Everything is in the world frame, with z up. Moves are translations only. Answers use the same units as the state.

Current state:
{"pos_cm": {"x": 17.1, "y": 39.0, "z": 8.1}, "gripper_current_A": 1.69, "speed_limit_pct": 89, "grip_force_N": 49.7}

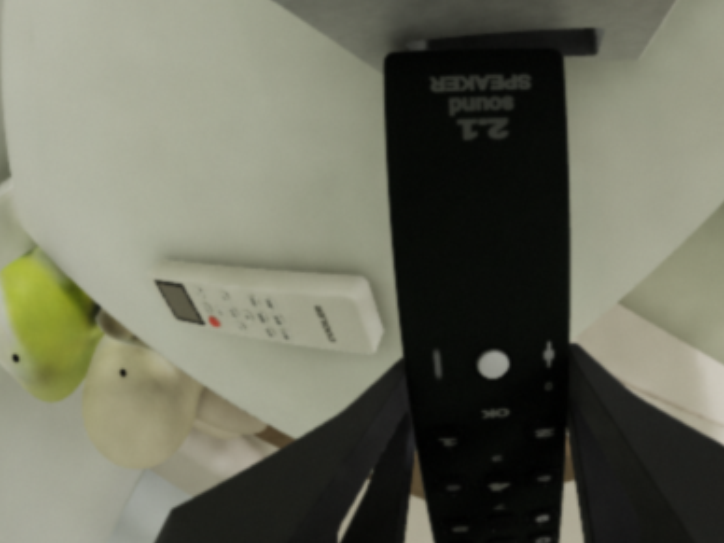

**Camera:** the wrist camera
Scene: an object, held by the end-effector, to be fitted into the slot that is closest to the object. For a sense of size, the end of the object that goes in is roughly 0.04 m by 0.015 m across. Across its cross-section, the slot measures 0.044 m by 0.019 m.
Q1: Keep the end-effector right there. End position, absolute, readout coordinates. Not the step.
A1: {"x": 17.1, "y": 39.0, "z": 8.1}
